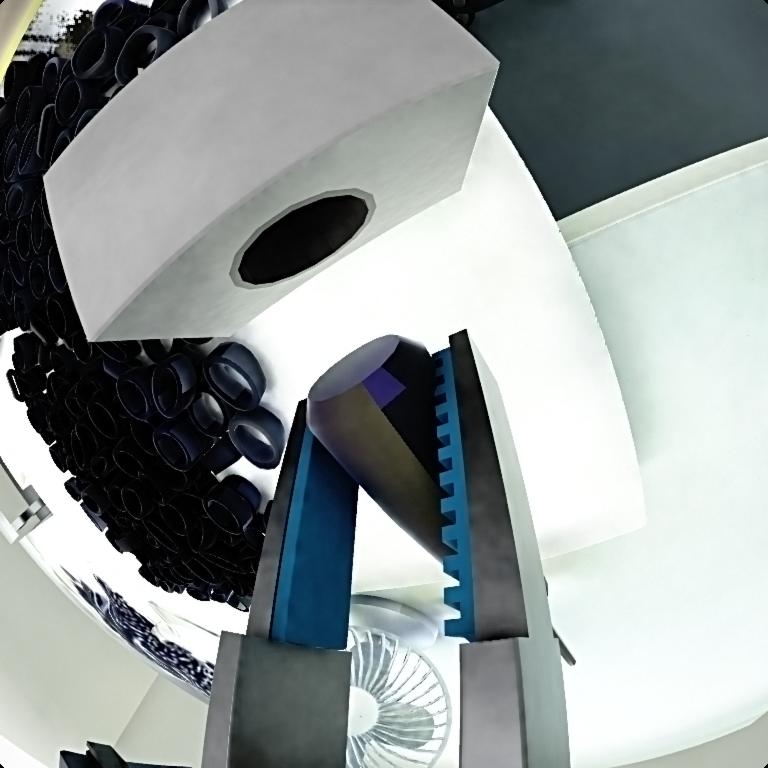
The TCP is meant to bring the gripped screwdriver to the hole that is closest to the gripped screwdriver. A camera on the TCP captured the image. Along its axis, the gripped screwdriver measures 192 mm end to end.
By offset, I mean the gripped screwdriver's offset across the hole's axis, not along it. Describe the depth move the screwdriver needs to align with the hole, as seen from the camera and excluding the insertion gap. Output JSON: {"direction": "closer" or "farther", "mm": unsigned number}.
{"direction": "farther", "mm": 4}
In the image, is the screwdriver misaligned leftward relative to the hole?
Yes
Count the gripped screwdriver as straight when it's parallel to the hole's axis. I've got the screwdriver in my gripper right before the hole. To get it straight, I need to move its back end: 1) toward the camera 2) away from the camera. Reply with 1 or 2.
1
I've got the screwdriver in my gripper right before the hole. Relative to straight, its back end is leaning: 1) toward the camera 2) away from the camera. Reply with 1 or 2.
2
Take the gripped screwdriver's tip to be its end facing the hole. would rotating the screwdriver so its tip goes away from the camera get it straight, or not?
yes
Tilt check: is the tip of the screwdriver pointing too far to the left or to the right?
left
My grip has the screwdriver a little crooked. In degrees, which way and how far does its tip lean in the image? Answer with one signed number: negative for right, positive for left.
4°
